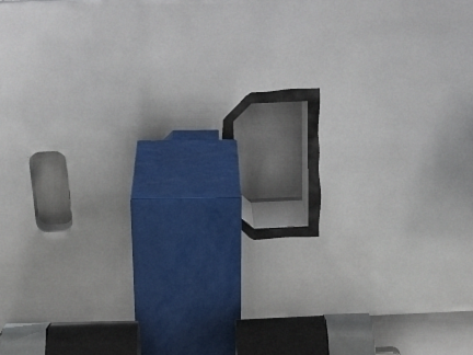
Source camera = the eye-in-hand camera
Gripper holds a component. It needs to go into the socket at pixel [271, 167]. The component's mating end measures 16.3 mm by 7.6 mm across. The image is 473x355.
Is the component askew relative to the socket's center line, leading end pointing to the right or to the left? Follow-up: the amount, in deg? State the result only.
right, 1 degree
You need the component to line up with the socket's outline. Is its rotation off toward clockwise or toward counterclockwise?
It's off toward clockwise.
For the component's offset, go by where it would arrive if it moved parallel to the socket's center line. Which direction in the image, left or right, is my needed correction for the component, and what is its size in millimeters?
Right, 10.9 mm
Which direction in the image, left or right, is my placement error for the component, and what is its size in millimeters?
Left, 10.9 mm
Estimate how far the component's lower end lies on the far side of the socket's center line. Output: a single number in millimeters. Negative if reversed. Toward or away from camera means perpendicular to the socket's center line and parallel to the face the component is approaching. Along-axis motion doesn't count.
-1.5
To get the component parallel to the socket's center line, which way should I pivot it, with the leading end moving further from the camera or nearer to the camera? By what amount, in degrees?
nearer, 1 degree
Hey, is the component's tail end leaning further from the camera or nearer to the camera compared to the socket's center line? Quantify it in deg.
nearer, 1 degree
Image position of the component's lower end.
(188, 190)
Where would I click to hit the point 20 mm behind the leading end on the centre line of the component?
(187, 264)
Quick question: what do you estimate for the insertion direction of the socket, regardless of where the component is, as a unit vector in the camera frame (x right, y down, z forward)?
[-0.03, -0.46, 0.89]
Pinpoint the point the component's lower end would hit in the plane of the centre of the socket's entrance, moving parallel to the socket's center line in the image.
(188, 166)
